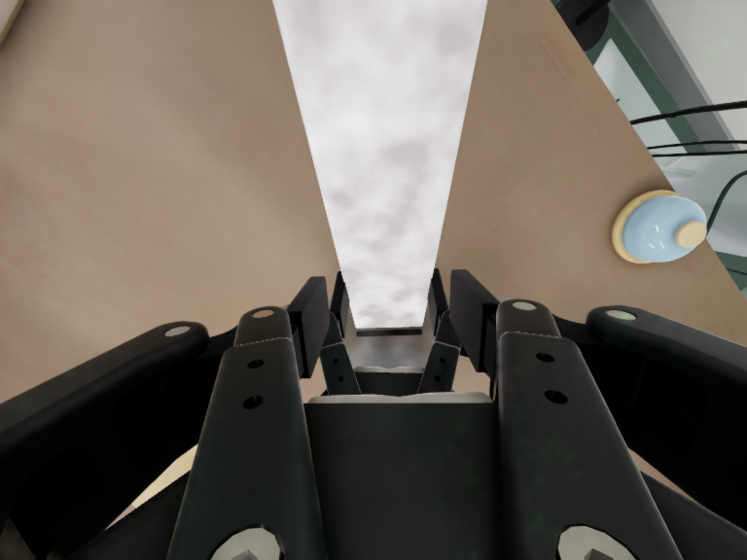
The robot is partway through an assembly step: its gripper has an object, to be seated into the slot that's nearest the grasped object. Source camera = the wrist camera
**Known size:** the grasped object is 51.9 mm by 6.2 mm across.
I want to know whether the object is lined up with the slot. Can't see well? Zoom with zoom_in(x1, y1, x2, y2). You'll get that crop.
zoom_in(180, 20, 540, 380)
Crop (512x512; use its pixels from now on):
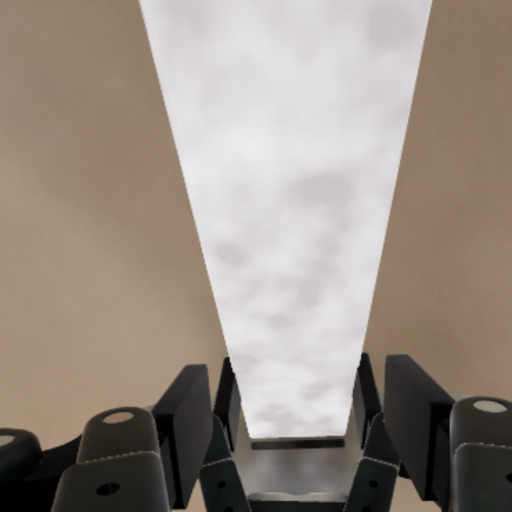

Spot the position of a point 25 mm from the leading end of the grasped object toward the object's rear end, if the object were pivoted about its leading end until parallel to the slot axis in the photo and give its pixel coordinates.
(296, 395)

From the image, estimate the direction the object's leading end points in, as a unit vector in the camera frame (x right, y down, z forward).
[0.05, 0.55, 0.83]

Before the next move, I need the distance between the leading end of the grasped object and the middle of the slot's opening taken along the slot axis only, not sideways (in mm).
8

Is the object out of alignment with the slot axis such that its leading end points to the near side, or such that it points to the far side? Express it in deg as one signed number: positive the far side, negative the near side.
24.0

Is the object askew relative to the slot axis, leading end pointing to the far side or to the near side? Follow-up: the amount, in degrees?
24.0 degrees to the far side

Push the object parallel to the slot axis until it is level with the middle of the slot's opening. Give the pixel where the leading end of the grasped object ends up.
(297, 444)

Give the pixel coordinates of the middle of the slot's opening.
(297, 444)

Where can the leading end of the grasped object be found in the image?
(297, 432)

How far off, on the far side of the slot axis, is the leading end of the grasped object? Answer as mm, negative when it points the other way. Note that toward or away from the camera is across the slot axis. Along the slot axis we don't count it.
0

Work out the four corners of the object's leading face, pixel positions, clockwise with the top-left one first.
(250, 429), (344, 426), (345, 436), (249, 439)

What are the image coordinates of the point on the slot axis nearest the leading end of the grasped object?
(297, 433)
